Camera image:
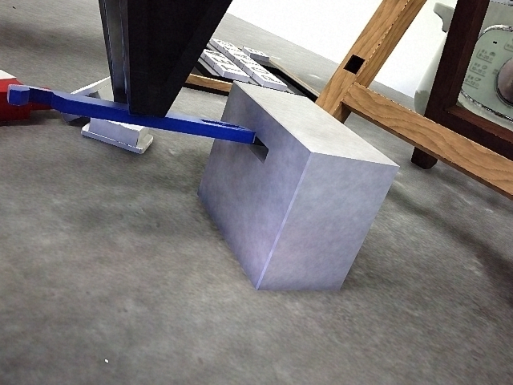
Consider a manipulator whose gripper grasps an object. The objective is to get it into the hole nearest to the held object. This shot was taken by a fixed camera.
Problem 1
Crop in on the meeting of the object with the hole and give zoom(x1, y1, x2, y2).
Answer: zoom(80, 20, 310, 250)
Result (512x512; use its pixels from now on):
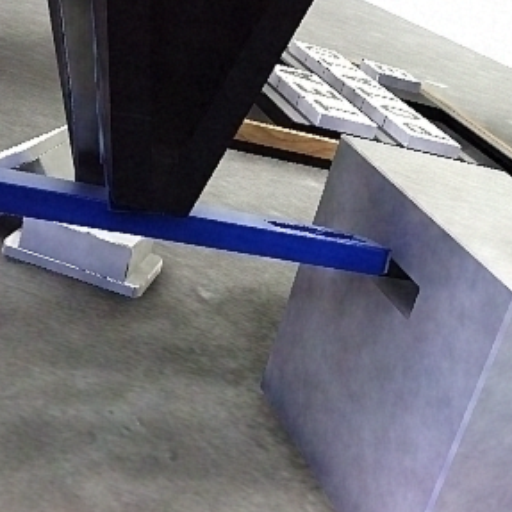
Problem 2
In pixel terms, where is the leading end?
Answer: (375, 255)
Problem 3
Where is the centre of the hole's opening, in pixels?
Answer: (391, 279)
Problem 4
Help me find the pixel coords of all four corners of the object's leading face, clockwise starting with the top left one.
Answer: (360, 235), (396, 251), (390, 276), (355, 258)
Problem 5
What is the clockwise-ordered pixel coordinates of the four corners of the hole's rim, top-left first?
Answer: (375, 241), (420, 287), (408, 321), (364, 272)
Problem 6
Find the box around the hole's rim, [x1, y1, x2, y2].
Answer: [364, 241, 420, 321]
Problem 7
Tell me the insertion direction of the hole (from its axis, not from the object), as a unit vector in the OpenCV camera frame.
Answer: [0.86, 0.09, 0.50]
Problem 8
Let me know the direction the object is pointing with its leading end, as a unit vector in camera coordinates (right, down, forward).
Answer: [0.86, 0.10, 0.50]
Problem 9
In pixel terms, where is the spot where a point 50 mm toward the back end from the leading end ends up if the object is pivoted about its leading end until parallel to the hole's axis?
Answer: (58, 199)
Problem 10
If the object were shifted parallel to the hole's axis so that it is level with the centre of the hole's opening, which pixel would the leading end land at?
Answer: (389, 257)
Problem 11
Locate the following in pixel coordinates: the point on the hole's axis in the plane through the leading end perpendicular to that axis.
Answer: (377, 277)
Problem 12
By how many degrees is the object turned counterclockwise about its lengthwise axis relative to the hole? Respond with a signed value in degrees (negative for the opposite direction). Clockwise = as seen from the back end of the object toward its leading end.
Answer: 12
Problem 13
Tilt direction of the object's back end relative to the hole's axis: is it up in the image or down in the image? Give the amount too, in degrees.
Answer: 0 deg
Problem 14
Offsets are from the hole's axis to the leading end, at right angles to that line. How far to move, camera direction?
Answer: 2 mm toward the camera.
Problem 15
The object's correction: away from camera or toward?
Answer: Toward the camera.
